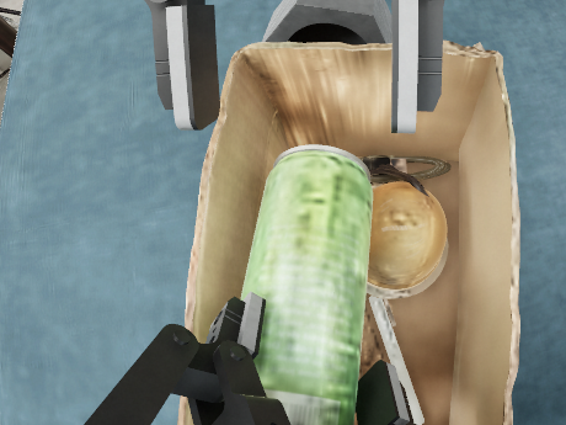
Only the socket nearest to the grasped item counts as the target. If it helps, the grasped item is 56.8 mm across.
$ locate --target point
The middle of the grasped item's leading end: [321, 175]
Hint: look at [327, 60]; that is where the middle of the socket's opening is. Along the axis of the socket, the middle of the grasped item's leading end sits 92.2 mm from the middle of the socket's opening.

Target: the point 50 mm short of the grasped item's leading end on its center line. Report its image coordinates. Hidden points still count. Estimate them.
[309, 260]
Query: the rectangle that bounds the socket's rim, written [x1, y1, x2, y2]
[283, 23, 372, 93]
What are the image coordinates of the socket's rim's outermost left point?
[283, 52]
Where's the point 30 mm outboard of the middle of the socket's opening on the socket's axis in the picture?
[322, 89]
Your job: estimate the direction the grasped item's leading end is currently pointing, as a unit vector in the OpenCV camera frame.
[0.11, -0.77, 0.62]
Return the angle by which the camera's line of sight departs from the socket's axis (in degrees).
39°
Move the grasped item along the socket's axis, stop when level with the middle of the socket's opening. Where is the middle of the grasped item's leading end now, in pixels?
[339, 67]
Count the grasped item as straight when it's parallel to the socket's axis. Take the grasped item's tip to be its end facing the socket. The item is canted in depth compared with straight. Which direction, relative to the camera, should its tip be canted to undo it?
Away from the camera
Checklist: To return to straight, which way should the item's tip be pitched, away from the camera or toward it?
The tip should be pitched 2° away from the camera.
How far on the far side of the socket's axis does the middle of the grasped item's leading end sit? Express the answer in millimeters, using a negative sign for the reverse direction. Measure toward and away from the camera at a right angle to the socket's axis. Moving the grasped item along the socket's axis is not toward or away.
4
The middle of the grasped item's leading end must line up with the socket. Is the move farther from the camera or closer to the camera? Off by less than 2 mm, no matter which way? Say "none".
Closer
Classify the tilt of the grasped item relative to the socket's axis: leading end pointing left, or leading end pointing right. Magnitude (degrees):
Left, 1°
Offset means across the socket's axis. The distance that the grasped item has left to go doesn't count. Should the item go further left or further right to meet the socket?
left
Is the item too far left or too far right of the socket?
right
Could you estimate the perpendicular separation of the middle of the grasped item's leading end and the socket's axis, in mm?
10 mm
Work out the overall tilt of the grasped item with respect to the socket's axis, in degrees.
3°
